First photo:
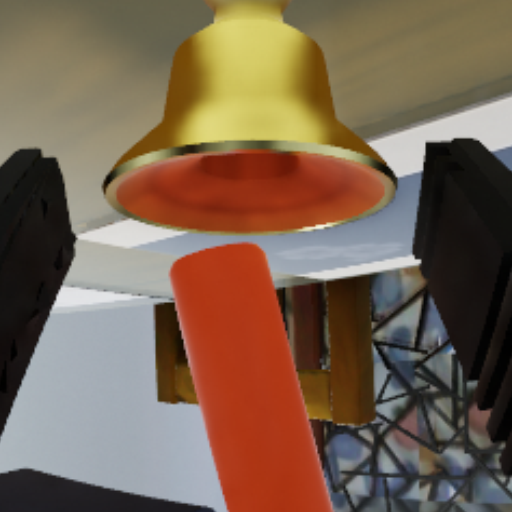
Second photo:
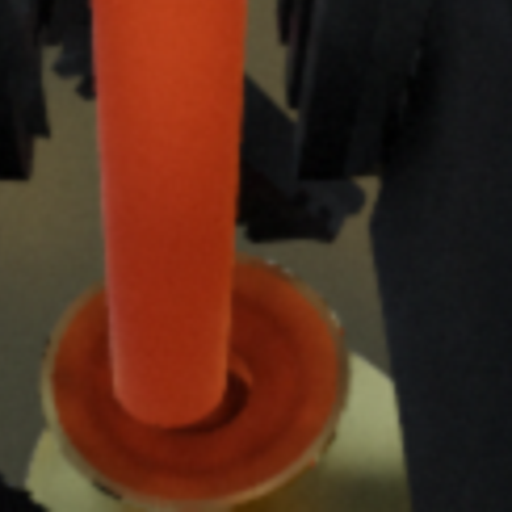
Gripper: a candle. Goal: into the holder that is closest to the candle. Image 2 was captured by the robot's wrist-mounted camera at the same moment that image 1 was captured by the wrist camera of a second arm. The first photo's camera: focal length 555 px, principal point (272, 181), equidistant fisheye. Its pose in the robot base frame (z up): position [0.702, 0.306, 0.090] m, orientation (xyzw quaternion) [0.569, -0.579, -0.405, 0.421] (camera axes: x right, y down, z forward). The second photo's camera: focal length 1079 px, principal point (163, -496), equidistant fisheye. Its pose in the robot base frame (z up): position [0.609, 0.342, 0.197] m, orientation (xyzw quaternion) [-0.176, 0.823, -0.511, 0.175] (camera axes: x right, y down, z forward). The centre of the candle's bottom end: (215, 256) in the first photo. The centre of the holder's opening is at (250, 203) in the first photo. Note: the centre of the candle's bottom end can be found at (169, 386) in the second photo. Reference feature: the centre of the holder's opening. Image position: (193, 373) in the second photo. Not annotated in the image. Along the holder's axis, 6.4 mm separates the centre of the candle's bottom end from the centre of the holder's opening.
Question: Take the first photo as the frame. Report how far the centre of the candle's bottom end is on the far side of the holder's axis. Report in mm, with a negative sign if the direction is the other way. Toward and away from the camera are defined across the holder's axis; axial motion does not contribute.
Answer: 0
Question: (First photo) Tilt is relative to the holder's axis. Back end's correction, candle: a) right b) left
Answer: b
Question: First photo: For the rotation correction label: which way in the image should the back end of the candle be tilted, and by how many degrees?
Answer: Left, 13°
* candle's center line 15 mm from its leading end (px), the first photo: (246, 382)
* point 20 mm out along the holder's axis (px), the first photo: (253, 373)
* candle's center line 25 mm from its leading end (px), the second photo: (169, 260)
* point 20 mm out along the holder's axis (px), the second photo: (175, 313)
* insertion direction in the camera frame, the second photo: [0.11, 0.90, 0.42]
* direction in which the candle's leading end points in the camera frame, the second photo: [0.00, 0.97, 0.23]
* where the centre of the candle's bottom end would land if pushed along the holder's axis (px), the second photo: (175, 403)
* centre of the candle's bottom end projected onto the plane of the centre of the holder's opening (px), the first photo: (215, 204)
